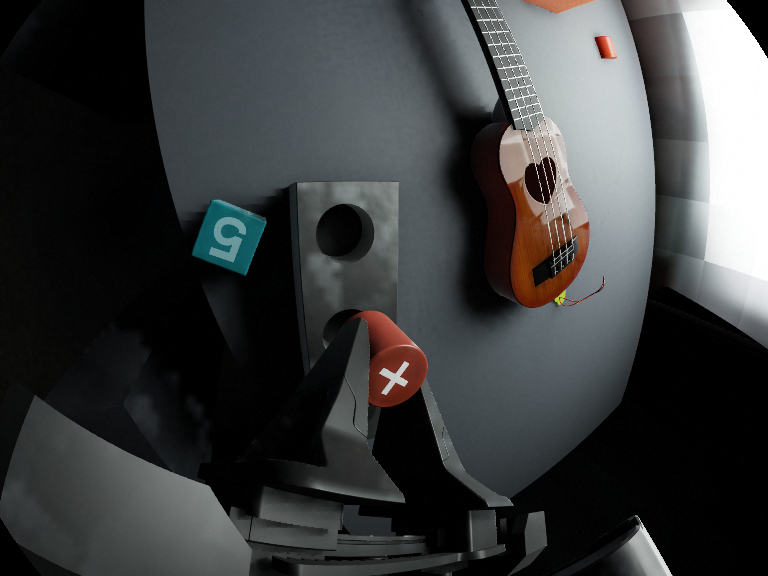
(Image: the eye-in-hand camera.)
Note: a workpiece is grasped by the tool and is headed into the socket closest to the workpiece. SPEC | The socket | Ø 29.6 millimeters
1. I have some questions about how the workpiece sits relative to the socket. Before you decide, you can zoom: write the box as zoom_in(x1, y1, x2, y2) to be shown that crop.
zoom_in(280, 170, 470, 360)
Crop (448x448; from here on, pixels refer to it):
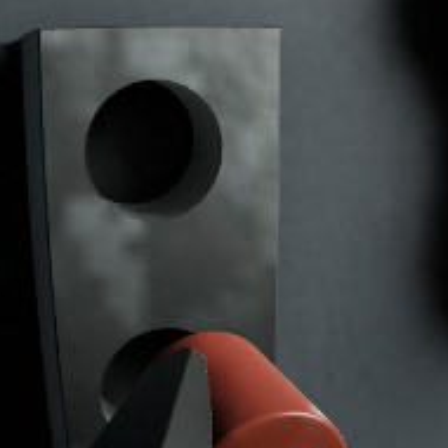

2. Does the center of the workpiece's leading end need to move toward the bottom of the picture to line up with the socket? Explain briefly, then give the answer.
Leading end at (202, 398), socket at (163, 389)
Gap along the axis ≈ 24.7 mm
Pushed straight in, it lands at (165, 351)
Its miss has a component of 37.2 px toward the top of the picture
Scale that way ≈ 4.03 px/mm
Offset = 37.2 / 4.03 = 9.2 mm
=> Yes

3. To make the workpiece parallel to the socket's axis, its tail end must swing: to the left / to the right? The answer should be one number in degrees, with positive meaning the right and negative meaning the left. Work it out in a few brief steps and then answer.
Leading end at (202, 398)
10 mm back along its center line: (222, 423)
If it were straight, that would be at (220, 421)
The difference has a component of 2.2 px to the right
At about 5.26 px/mm, that's 2.2 / 5.26 = 0.4 mm
Its tail end leans asin(0.4 / 10) = 2° that way, so its leading end points to the left
=> -2
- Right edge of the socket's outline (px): (225, 378)
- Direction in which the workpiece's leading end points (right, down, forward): [-0.42, -0.32, 0.85]
